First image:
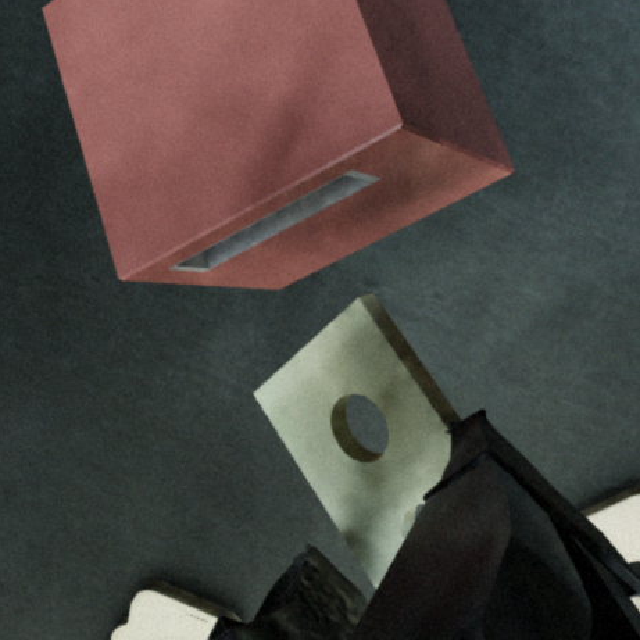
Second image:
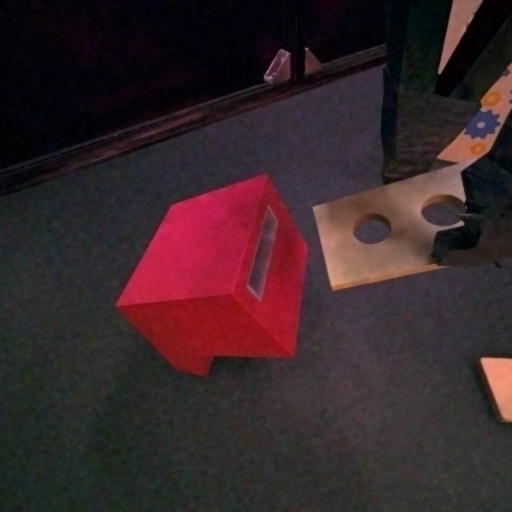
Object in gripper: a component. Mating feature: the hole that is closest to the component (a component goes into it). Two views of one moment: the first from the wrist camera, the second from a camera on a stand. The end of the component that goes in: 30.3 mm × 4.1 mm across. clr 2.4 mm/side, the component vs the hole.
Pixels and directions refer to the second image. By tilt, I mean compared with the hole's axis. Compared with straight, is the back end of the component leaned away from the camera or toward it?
Away from the camera

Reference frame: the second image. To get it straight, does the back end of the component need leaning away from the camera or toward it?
Toward the camera

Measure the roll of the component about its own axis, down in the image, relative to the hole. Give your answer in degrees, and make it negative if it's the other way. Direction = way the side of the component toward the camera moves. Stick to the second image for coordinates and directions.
13.8

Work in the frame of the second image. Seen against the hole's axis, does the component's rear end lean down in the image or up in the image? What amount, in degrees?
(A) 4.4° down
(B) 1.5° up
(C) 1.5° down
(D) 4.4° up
D

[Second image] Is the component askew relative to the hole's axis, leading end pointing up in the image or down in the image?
down

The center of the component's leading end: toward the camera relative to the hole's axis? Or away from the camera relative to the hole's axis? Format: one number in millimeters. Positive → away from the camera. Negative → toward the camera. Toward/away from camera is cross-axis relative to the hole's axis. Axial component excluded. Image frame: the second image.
0.4

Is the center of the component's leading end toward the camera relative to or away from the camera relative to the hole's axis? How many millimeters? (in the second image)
0.4 mm away

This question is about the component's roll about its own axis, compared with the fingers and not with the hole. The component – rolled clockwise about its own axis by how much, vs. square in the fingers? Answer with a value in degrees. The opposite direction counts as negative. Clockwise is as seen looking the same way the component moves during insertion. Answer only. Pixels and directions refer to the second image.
-13.4
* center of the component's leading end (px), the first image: x=310, y=344
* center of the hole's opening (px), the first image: x=272, y=224
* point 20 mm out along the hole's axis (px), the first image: x=309, y=338
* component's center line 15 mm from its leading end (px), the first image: x=361, y=422
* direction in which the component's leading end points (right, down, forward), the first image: [-0.56, -0.80, 0.22]
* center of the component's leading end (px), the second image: x=321, y=246
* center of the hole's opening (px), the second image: x=264, y=249
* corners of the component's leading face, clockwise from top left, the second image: x=312, y=206, x=314, y=213, x=332, y=291, x=330, y=286
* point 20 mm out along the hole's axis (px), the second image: x=318, y=239
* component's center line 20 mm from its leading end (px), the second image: x=386, y=229
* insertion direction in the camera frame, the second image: [-0.86, 0.15, 0.48]
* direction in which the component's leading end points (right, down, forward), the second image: [-0.93, 0.24, 0.26]
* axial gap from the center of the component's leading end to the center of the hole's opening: 20.5 mm
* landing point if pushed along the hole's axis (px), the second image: x=266, y=255
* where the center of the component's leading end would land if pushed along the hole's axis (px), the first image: x=272, y=229
